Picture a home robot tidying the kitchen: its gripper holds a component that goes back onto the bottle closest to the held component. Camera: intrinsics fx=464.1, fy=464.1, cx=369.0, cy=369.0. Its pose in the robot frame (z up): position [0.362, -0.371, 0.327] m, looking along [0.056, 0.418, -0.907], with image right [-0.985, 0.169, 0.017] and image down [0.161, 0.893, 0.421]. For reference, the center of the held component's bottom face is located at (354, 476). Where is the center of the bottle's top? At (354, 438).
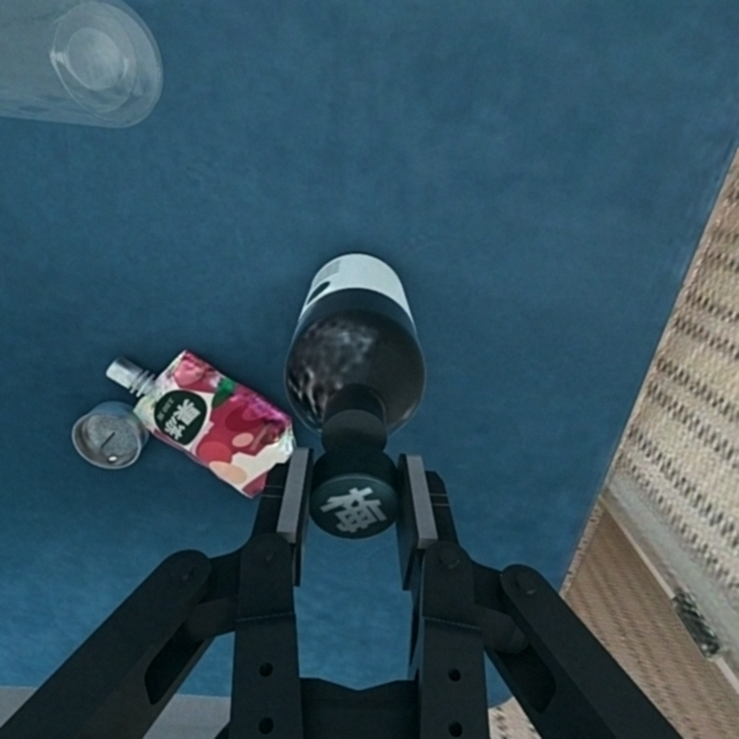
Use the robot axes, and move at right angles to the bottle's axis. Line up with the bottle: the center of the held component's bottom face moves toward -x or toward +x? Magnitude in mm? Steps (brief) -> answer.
Move to the right ≈ -0.4 mm, along [-0.98, 0.20, 0.00]
Move further from the camera ≈ -7.5 mm, along [0.20, 0.98, 0.00]
x: -0.4 × -0.98 + -7.5 × 0.2 = -1.1 mm
=> -x, 1.1 mm
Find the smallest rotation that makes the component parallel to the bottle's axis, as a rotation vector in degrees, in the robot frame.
[6, -1, 0]
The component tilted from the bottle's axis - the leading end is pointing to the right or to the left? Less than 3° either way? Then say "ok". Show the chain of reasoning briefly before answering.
Leading end at (354, 476)
10 mm back along its center line: (354, 498)
If it were straight, that would be at (354, 495)
The difference has a component of 0.4 px to the right
At about 3.07 px/mm, that's 0.4 / 3.07 = 0.1 mm
Its back end leans asin(0.1 / 10) = 1° that way, so its leading end points to the left
=> ok
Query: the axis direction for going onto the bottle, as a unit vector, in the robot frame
[0.00, 0.00, -1.00]
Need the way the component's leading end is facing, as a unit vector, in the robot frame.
[-0.01, -0.11, -0.99]
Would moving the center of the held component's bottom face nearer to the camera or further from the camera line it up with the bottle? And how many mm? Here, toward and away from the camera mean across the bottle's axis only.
Nearer, 7.5 mm
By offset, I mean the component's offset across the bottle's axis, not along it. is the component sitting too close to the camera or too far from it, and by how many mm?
too far from the camera, 7.5 mm
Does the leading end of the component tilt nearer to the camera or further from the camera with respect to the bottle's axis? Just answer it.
Nearer
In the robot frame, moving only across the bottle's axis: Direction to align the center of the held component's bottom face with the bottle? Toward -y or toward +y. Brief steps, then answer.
Move to the right ≈ -0.4 mm, along [-0.98, 0.20, 0.00]
Move further from the camera ≈ -7.5 mm, along [0.20, 0.98, 0.00]
y: -0.4 × 0.2 + -7.5 × 0.98 = -7.4 mm
=> -y
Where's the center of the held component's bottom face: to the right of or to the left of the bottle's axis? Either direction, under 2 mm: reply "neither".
neither
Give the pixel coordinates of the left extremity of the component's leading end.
(311, 476)
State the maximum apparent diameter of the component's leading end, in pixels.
86 px
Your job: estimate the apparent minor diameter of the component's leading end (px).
63 px
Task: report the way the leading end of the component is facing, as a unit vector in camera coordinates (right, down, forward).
[-0.03, -0.52, 0.86]
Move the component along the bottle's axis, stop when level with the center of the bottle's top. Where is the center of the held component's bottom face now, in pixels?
(355, 455)
